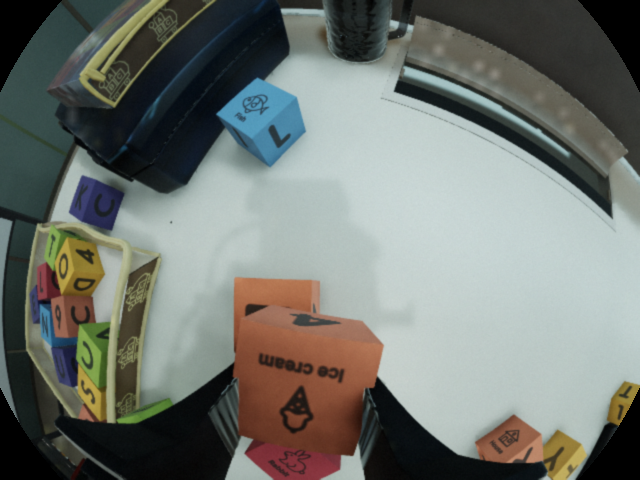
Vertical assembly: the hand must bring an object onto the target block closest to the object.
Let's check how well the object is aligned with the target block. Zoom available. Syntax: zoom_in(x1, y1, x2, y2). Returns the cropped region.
zoom_in(160, 200, 440, 480)
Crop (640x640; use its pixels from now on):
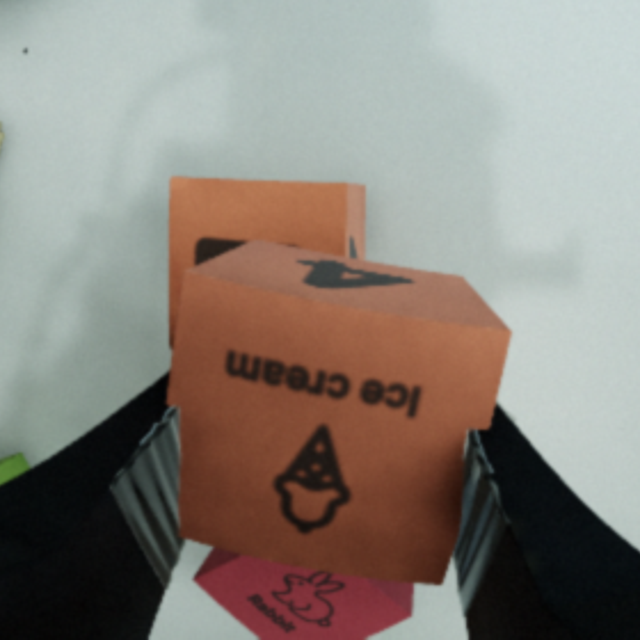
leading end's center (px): (340, 358)
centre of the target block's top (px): (252, 272)
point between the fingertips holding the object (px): (331, 377)
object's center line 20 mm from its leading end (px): (333, 388)
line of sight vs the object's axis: 19°
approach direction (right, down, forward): [0.10, 0.18, 0.98]
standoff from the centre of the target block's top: 12.6 mm
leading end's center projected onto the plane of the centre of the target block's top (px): (347, 344)
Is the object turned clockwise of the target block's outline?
Yes.
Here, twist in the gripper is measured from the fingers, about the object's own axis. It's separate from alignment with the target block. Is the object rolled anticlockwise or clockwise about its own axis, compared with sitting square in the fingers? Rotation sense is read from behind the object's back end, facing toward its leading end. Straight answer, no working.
clockwise
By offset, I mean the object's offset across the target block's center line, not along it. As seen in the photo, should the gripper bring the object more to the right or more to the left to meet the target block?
It should bring it more to the left.
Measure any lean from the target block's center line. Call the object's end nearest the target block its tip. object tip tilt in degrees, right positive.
-4
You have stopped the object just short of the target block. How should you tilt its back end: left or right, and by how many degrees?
Left, 4°
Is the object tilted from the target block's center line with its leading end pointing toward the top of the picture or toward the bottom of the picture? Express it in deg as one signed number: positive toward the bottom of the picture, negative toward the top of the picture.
-1
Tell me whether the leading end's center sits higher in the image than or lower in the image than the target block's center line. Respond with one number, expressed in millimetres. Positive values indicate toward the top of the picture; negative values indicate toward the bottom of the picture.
-18.2
